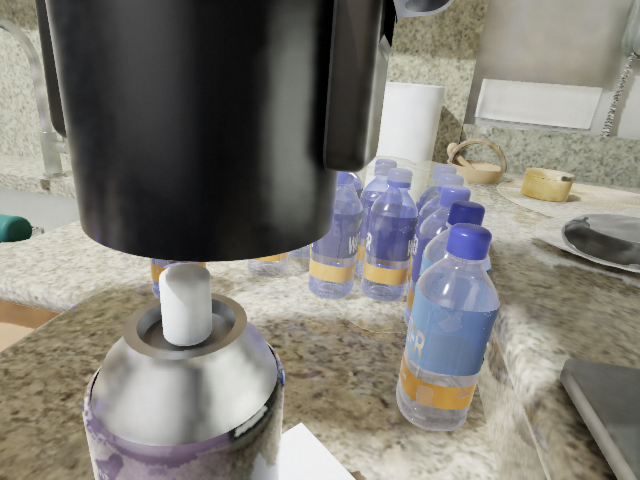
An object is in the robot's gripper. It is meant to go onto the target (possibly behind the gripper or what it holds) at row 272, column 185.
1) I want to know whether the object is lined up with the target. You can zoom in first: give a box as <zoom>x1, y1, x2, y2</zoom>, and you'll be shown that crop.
<zoom>0, 0, 390, 390</zoom>
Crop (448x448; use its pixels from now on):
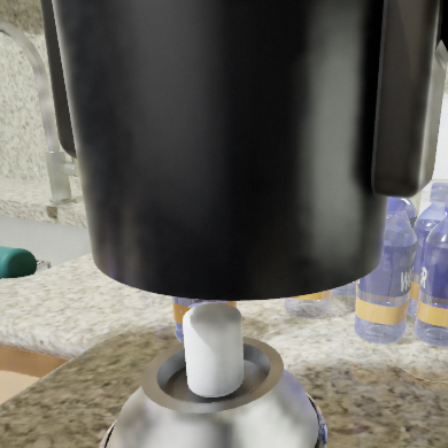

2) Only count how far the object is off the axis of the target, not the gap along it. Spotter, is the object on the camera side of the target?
Yes

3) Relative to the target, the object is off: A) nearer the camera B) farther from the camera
A

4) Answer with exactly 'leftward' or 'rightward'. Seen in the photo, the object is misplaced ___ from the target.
rightward
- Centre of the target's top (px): (212, 312)
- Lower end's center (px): (249, 244)
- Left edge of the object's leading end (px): (96, 247)
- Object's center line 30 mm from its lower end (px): (245, 72)
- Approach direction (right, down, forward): [-0.08, 0.93, 0.37]
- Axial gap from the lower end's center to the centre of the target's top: 17.0 mm
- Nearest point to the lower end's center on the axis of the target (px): (208, 235)
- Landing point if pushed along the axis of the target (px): (250, 323)
